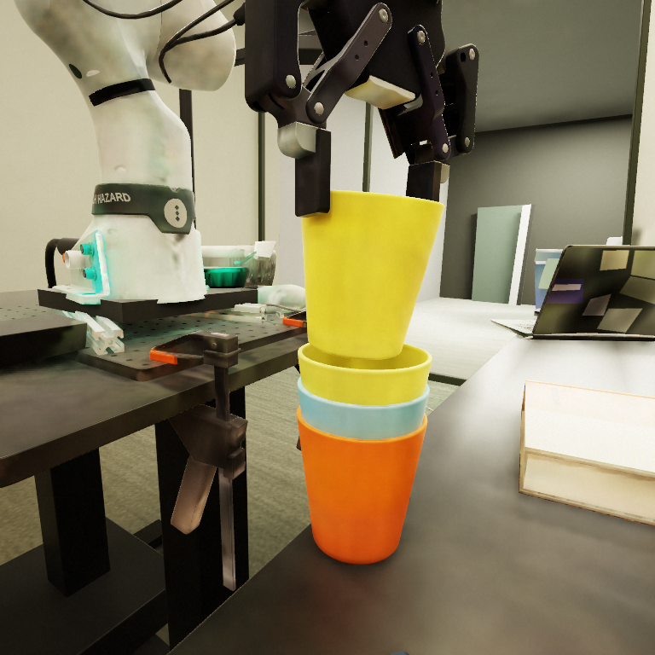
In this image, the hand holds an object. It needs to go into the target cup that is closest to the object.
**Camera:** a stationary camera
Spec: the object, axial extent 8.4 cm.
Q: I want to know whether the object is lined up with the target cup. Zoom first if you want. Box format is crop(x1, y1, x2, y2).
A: crop(270, 130, 510, 370)
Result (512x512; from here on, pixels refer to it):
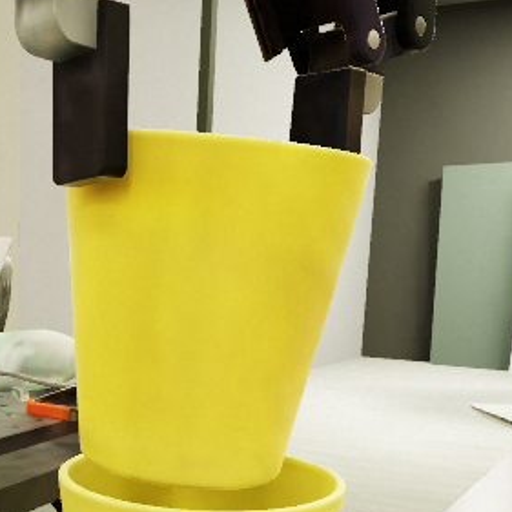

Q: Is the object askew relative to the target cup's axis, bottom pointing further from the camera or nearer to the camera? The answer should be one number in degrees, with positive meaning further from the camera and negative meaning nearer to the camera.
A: 2

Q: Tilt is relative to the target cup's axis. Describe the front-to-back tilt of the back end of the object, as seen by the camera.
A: Leaning toward the camera

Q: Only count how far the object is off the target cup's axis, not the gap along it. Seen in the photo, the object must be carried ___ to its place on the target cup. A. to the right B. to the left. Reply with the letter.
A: A

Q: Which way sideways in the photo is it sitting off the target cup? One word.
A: left

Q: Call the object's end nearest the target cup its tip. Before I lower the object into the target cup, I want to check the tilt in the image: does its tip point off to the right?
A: No

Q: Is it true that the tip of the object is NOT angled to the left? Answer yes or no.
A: no

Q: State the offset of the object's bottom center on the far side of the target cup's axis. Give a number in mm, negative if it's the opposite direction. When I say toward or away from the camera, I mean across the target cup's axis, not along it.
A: 0.9

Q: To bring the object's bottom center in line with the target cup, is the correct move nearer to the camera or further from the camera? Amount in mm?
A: nearer, 0.9 mm
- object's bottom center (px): (179, 460)
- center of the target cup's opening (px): (200, 472)
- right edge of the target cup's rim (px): (335, 479)
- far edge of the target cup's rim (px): (200, 444)
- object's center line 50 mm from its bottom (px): (199, 281)
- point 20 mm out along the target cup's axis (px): (203, 402)
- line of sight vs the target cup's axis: 76 degrees
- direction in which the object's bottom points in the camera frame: [-0.10, 0.97, 0.23]
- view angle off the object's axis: 75 degrees
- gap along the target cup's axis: 3.0 mm
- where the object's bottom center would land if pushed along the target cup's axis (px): (178, 471)
